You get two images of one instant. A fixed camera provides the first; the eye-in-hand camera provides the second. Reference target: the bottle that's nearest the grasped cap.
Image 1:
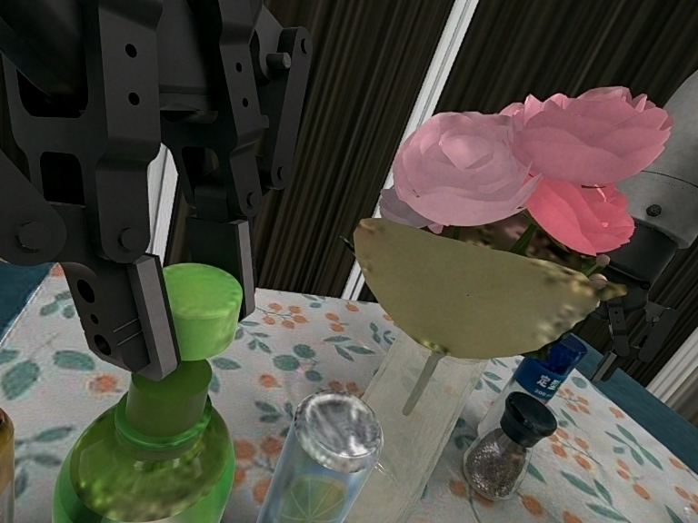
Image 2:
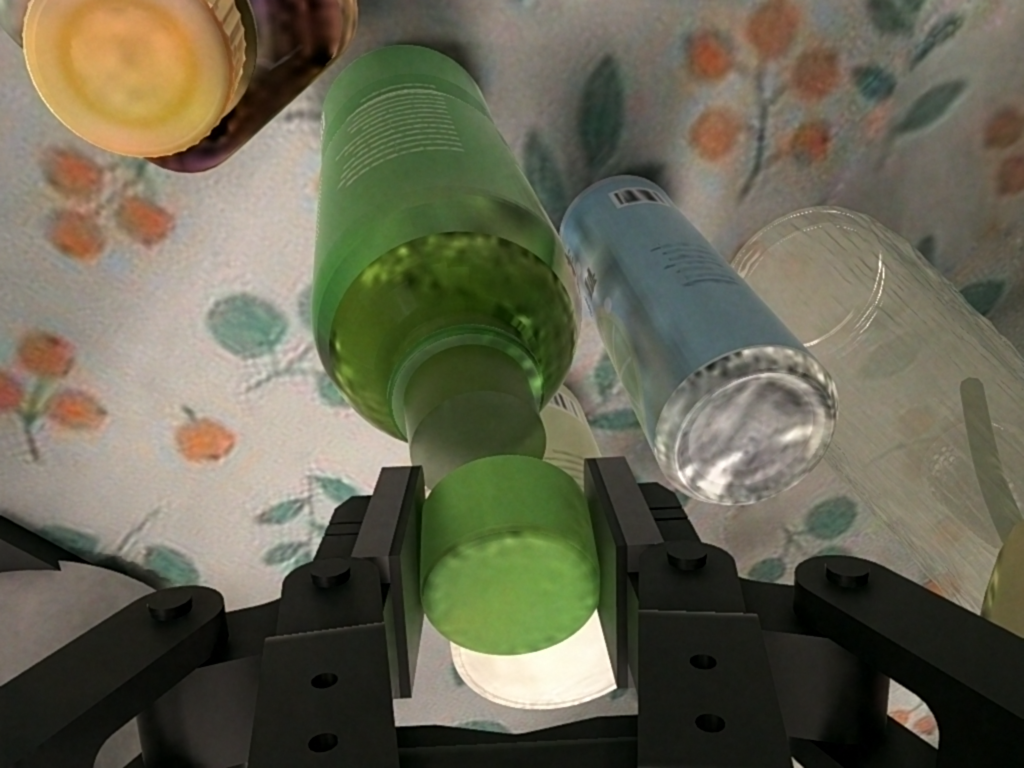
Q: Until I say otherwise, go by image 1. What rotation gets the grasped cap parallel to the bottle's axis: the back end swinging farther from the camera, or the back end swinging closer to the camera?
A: farther
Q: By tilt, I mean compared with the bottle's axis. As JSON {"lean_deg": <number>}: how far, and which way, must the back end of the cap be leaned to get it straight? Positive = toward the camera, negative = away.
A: {"lean_deg": -5}
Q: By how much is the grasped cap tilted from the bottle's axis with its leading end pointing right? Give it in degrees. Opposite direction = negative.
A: 3
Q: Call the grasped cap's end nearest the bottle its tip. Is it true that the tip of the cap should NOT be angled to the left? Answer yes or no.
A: no
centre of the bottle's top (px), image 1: [173, 372]
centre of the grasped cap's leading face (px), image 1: [190, 328]
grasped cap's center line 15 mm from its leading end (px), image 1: [195, 293]
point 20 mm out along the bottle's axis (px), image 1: [182, 326]
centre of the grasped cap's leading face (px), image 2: [505, 520]
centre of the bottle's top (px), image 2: [478, 448]
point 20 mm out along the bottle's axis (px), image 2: [494, 518]
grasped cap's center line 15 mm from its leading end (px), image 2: [511, 584]
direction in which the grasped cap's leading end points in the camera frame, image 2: [-0.07, -0.55, 0.83]
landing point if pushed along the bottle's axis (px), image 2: [489, 454]
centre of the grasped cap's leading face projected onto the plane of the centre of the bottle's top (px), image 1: [181, 371]
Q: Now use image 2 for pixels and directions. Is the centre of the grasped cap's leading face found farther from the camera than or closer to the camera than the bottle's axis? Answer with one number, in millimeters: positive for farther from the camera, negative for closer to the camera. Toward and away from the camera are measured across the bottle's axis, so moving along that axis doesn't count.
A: 1.9
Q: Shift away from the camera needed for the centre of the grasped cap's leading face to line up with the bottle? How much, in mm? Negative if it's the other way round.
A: -1.9
